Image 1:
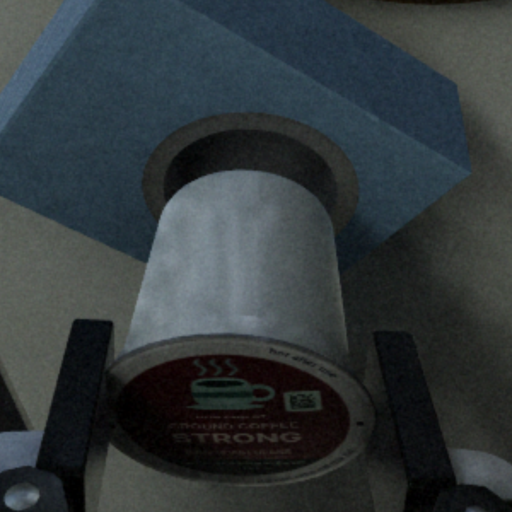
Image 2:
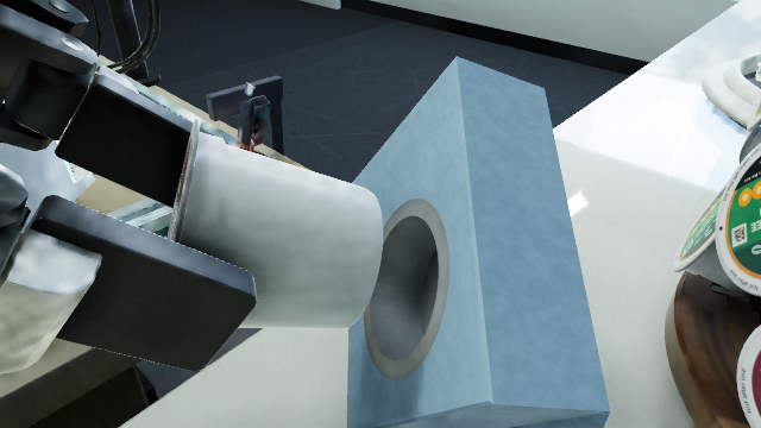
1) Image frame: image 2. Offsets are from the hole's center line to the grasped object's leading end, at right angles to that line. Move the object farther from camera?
Yes

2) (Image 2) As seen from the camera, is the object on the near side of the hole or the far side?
near

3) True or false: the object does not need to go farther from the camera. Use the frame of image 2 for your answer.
False

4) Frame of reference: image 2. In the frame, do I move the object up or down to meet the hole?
down

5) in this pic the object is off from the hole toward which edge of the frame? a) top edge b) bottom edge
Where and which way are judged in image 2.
a
